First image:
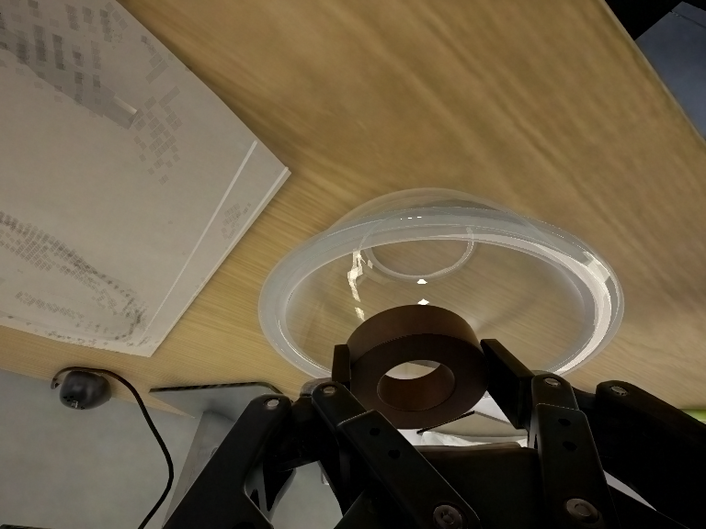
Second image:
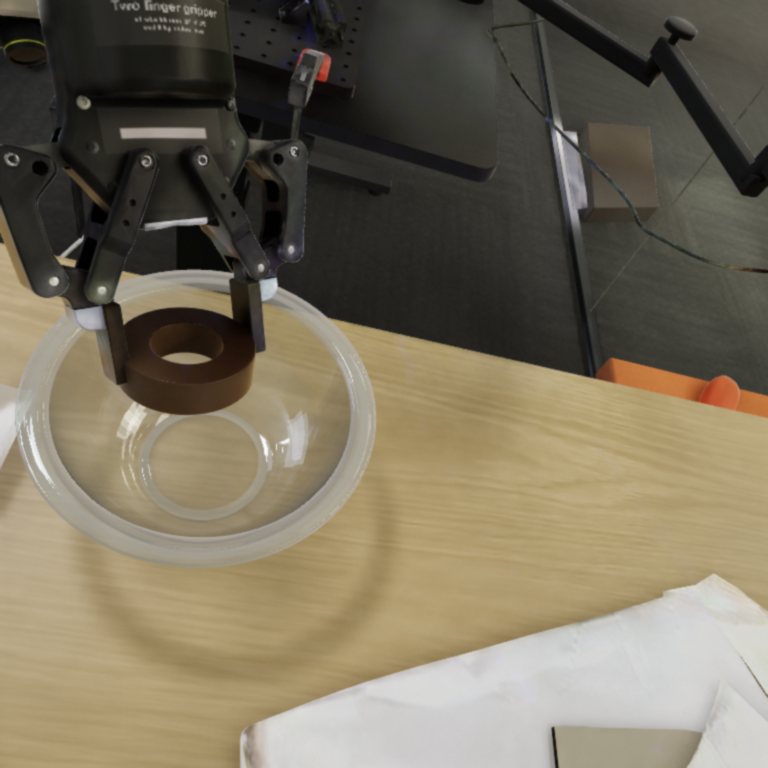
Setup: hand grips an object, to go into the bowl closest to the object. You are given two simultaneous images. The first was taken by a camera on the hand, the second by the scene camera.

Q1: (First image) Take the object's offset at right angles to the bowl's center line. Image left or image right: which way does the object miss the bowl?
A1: Image left

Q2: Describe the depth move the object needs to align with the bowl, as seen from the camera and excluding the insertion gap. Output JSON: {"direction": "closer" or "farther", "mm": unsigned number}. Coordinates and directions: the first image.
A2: {"direction": "farther", "mm": 10.5}

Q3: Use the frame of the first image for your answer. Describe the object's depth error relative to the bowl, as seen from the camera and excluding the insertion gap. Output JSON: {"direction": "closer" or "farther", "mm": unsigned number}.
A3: {"direction": "closer", "mm": 10.5}

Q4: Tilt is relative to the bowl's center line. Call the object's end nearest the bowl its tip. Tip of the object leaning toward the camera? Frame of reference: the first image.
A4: No

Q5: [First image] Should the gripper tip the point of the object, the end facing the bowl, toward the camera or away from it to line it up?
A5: Toward the camera

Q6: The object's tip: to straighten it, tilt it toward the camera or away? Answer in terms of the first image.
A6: Toward, by 16°.

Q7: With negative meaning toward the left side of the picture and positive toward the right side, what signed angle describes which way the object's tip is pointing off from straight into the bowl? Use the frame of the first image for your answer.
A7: -9°
